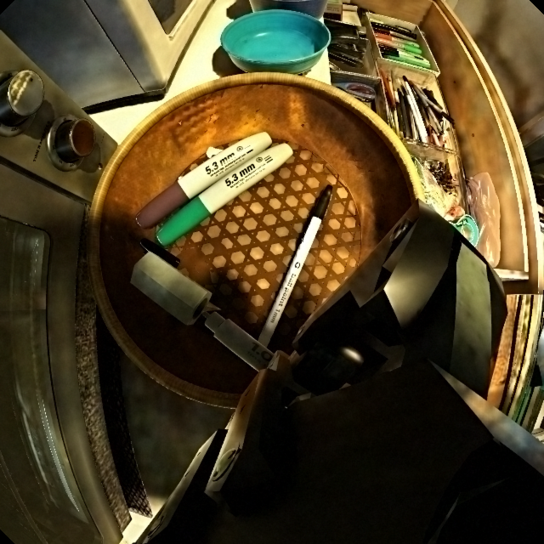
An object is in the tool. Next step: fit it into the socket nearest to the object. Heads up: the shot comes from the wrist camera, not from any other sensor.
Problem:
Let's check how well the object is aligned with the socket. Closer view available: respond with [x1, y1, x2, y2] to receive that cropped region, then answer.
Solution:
[180, 280, 290, 390]
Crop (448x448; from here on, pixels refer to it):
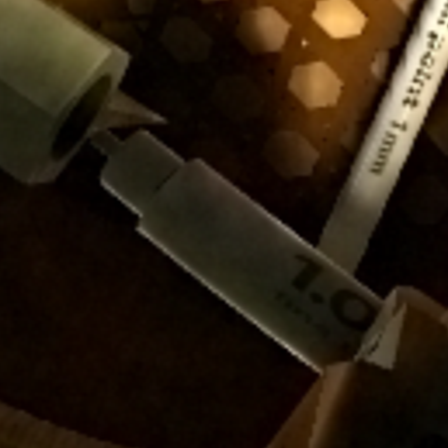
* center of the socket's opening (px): (80, 118)
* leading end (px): (94, 131)
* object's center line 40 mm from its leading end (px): (330, 327)
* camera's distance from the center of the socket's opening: 14.4 cm
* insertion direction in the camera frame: [-0.85, -0.53, 0.07]
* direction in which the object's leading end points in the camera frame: [-0.79, -0.58, 0.22]
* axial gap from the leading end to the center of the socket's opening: 3.0 mm
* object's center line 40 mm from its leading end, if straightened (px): (351, 297)
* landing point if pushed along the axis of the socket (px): (75, 119)
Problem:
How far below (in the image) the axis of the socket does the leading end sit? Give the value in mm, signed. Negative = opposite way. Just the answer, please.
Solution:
0.4
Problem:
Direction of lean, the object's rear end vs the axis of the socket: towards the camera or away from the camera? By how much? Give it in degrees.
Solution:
towards, 8°
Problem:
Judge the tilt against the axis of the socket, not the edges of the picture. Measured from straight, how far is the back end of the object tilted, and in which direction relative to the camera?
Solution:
8°, toward the camera
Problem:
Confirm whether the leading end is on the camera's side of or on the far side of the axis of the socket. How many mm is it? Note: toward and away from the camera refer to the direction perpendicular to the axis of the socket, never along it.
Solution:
camera's side, 2.4 mm
